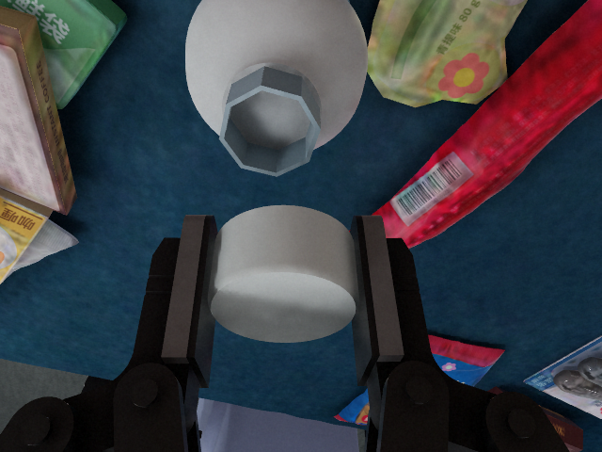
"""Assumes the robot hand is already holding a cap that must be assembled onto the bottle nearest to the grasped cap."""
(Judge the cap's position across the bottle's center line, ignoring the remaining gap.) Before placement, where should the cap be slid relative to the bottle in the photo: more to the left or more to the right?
It should be slid more to the left.

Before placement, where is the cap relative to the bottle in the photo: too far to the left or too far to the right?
It's too far to the right.

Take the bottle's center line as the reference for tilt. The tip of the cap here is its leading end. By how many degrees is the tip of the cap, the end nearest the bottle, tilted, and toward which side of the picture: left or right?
1.6° to the left

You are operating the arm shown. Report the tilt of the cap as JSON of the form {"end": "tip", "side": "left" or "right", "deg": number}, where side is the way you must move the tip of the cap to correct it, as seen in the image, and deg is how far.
{"end": "tip", "side": "right", "deg": 1.6}

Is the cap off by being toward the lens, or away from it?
Away from the lens, 13.5 mm.

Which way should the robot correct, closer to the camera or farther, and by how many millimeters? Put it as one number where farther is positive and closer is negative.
-13.5 mm

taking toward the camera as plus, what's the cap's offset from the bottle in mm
-13.5 mm

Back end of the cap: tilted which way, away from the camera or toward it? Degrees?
Away from the camera, 10.6°

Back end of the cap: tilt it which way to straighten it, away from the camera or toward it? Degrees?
Toward the camera, 10.6°
